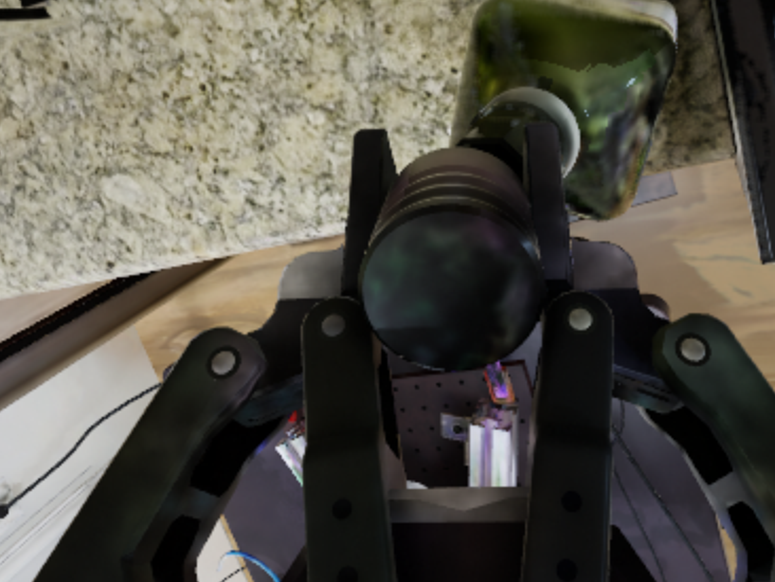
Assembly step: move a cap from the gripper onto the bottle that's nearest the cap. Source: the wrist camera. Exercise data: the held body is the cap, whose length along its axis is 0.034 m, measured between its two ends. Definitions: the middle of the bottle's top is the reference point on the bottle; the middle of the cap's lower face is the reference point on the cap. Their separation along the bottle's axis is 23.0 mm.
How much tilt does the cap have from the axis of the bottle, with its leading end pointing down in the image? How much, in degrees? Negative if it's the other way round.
-1
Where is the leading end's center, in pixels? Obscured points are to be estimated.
[457, 217]
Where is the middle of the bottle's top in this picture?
[485, 186]
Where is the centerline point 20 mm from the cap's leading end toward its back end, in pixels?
[454, 257]
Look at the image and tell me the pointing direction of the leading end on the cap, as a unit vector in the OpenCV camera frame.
[0.01, -0.36, 0.93]
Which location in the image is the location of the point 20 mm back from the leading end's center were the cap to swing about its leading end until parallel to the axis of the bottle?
[426, 254]
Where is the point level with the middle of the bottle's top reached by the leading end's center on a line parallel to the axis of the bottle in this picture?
[485, 185]
